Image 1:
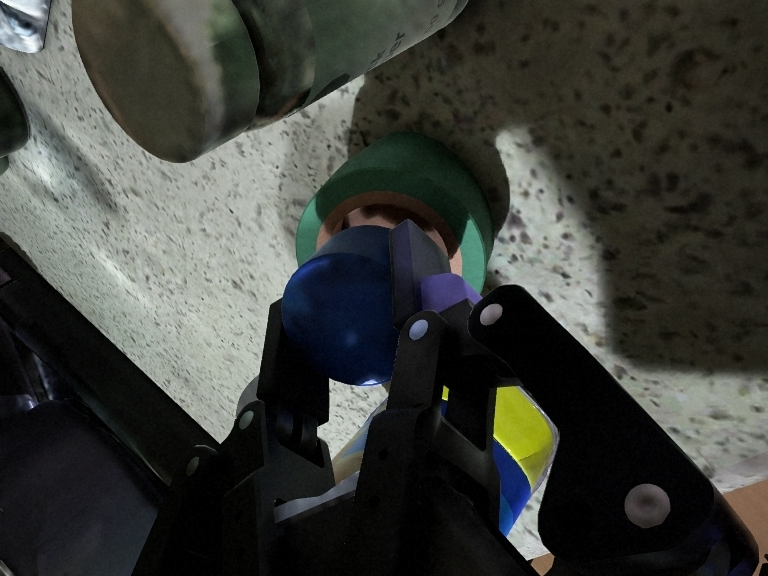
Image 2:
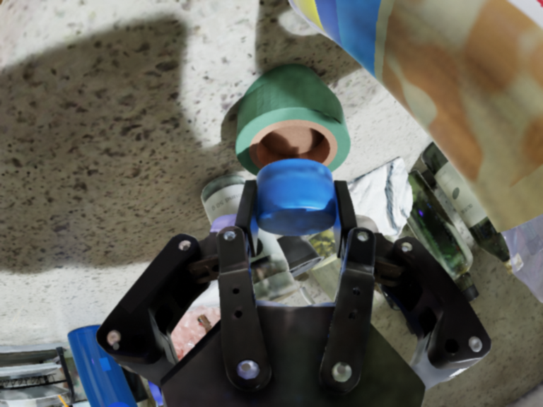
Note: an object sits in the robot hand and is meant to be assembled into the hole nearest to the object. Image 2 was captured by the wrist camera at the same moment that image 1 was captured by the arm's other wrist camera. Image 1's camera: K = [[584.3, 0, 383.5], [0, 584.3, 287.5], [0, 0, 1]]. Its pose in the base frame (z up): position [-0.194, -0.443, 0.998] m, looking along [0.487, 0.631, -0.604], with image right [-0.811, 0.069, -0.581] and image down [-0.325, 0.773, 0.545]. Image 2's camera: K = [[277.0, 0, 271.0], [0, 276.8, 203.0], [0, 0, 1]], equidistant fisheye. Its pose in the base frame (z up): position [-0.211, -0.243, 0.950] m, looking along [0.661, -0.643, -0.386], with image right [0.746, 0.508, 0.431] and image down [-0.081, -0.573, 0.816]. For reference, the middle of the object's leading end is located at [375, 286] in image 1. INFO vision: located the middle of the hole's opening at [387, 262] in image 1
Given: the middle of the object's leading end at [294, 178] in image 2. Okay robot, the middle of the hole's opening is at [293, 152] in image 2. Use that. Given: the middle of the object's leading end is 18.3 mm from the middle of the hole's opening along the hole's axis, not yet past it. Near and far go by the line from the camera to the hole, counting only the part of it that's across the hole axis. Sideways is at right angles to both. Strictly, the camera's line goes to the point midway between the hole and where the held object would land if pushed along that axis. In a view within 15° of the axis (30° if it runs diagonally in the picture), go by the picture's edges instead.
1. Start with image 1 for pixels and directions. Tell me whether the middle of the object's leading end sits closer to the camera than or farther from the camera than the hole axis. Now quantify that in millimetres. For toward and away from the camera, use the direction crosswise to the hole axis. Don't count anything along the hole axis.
closer, 0.7 mm

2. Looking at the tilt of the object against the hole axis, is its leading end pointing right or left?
right

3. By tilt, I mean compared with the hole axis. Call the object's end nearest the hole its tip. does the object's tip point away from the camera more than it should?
yes

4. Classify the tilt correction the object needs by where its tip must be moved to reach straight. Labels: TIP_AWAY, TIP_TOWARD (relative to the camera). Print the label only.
TIP_TOWARD
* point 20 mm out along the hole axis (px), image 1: [373, 290]
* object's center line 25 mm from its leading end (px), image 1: [351, 321]
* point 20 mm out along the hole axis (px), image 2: [295, 180]
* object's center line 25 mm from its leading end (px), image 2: [296, 221]
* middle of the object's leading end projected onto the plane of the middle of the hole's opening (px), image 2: [292, 152]
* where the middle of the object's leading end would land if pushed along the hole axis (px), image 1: [388, 260]
